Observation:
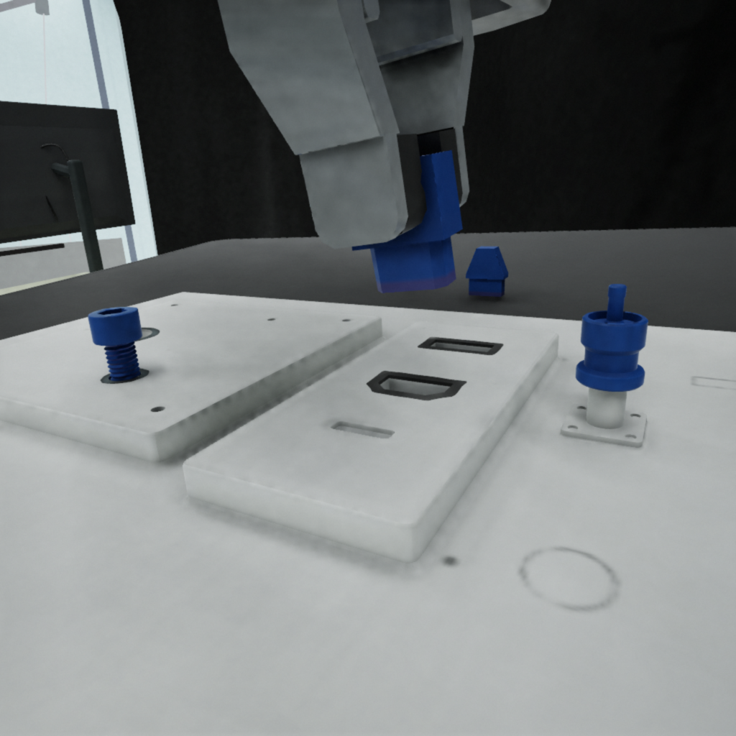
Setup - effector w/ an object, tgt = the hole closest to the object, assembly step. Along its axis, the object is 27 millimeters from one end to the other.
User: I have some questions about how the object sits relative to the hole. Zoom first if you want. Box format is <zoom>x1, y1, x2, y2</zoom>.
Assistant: <zoom>280, 170, 580, 470</zoom>
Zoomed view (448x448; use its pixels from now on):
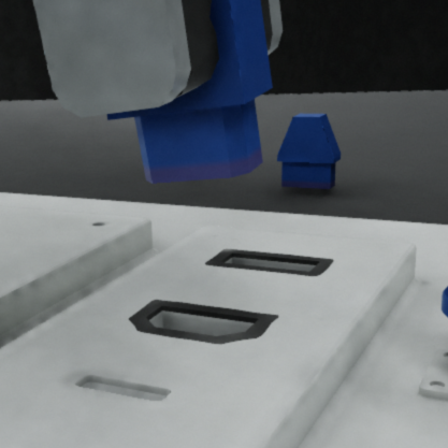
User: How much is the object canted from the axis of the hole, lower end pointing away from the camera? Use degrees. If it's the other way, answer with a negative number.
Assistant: 1.8
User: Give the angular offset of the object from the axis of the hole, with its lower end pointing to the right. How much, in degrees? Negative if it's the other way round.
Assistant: 8.0
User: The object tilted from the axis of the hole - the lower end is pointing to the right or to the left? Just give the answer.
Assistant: Right
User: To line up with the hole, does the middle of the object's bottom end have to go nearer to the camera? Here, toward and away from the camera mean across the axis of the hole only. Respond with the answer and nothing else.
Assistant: No
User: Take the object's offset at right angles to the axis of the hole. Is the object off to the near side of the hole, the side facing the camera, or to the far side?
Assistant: near
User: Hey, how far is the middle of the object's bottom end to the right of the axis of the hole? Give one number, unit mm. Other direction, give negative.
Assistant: 1.1
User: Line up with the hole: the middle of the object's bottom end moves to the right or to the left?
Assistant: Left
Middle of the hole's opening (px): (197, 321)
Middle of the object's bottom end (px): (201, 173)
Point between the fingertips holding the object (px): (184, 93)
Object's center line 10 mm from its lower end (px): (190, 106)
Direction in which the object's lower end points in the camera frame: [0.19, 0.92, 0.34]
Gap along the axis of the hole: 27.2 mm
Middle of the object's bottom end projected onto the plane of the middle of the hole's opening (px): (204, 342)
